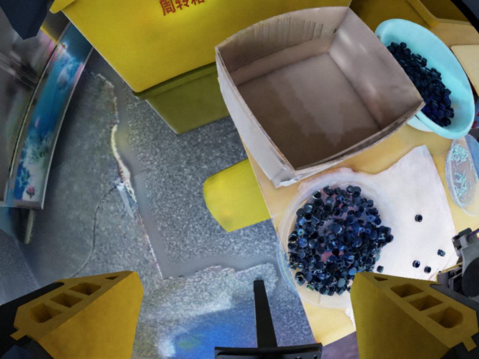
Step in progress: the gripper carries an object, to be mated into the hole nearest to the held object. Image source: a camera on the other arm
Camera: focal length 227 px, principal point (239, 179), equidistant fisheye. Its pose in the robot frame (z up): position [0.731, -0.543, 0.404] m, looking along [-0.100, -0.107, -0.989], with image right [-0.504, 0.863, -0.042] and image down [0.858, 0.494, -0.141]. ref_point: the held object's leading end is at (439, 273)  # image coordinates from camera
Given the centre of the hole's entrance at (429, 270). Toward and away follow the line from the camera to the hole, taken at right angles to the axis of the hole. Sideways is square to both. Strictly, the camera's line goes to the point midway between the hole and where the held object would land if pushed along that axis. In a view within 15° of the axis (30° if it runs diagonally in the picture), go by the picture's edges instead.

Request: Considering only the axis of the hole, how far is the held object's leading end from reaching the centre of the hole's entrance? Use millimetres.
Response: Can't tell exactly from this far: roughly 15 to 74 mm. A closer look would settle it.

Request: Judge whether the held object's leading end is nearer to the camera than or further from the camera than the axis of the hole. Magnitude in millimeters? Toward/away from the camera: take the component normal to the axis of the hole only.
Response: Unclear from this view: probably between 2.0 mm nearer and 14.0 mm further. A closer look or another angle would help.

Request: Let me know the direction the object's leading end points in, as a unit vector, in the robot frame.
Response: [-0.04, 0.09, -1.00]
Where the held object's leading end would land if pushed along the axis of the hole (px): (429, 271)
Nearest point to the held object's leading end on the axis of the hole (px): (439, 273)
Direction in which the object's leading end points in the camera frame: [0.14, 0.15, 0.98]

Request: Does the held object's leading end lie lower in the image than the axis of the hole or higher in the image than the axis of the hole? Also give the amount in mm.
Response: Lower, 1.4 mm

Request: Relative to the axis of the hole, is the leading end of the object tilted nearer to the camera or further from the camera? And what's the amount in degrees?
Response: Unclear from this view: probably between 32° nearer and 29° further. A closer look or another angle would help.

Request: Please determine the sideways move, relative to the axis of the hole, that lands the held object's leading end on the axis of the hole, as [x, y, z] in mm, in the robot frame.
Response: [-1.3, -1.1, 0.0]
